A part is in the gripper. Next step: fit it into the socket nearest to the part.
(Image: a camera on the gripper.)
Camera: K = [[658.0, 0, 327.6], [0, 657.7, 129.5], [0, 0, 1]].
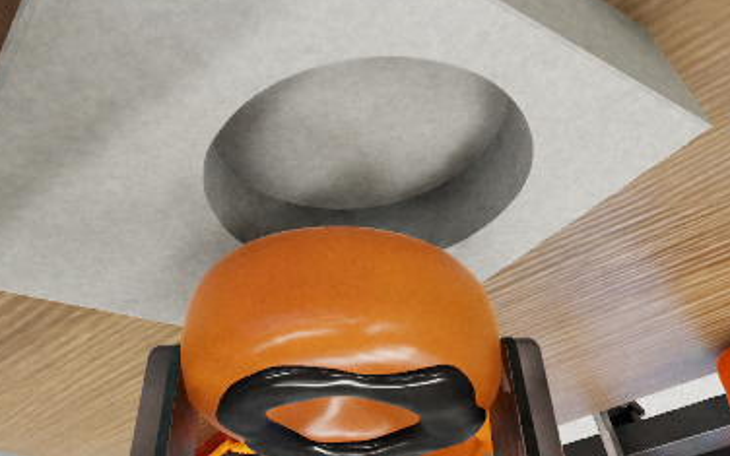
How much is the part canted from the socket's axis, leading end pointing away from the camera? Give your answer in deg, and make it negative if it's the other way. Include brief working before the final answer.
If it were straight, the part would be seen about 62° from end-on
It's seen about 63° from end-on
Its tail end leans 63 - 62 = 1° away from the camera, so its leading end points toward the camera
Final answer: -1
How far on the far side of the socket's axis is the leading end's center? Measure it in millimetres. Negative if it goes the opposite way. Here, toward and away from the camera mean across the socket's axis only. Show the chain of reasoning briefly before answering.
Leading end at (340, 293), socket at (371, 181)
Gap along the axis ≈ 9.4 mm
Pushed straight in, it lands at (335, 254)
Its miss has a component of 66.8 px away from the camera
Scale that way ≈ 2.83 px/mm
Offset = 66.8 / 2.83 = 23.6 mm
Final answer: 23.6
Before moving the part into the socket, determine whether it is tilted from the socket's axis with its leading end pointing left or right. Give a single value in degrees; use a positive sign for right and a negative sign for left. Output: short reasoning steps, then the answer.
Leading end at (340, 293)
20 mm back along its center line: (342, 392)
If it were straight, that would be at (352, 391)
The difference has a component of 10.6 px left
At about 5.41 px/mm, that's 10.6 / 5.41 = 2.0 mm
Its tail end leans asin(2.0 / 20) = 6° that way, so its leading end points right
Final answer: 6
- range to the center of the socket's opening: 12.4 cm
